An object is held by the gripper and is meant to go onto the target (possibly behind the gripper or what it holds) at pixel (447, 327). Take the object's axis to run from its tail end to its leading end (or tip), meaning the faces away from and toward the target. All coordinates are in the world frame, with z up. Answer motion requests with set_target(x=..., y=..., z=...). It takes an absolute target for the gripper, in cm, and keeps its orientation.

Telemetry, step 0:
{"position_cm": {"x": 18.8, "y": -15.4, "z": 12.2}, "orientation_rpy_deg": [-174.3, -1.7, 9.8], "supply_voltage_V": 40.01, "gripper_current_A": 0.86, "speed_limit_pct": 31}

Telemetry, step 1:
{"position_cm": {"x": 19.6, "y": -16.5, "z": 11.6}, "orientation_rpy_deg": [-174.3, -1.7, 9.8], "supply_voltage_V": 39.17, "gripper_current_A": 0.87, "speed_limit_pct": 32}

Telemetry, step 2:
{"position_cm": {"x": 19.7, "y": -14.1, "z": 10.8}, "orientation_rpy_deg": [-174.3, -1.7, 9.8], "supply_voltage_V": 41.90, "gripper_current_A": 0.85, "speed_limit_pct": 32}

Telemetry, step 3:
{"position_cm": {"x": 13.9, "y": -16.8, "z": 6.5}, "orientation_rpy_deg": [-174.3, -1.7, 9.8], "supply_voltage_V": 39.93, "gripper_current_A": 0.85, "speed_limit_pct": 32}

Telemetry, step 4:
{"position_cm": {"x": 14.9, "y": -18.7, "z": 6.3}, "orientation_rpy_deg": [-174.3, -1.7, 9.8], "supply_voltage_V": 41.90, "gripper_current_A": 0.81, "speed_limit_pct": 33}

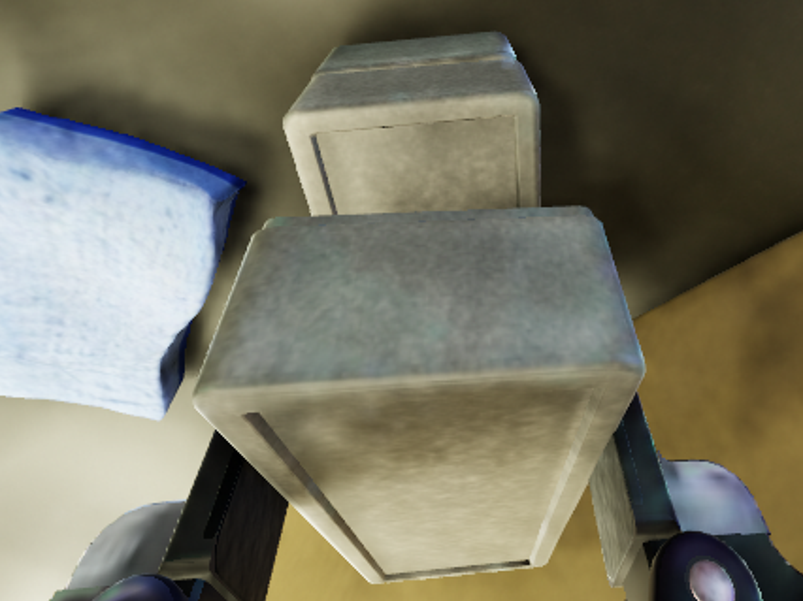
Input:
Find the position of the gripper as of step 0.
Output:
{"x": 18.8, "y": -15.4, "z": 12.2}
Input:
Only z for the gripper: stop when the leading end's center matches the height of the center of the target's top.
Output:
set_target(x=14.9, y=-18.7, z=4.7)
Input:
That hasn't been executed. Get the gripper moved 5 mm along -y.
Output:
set_target(x=14.9, y=-19.2, z=6.3)
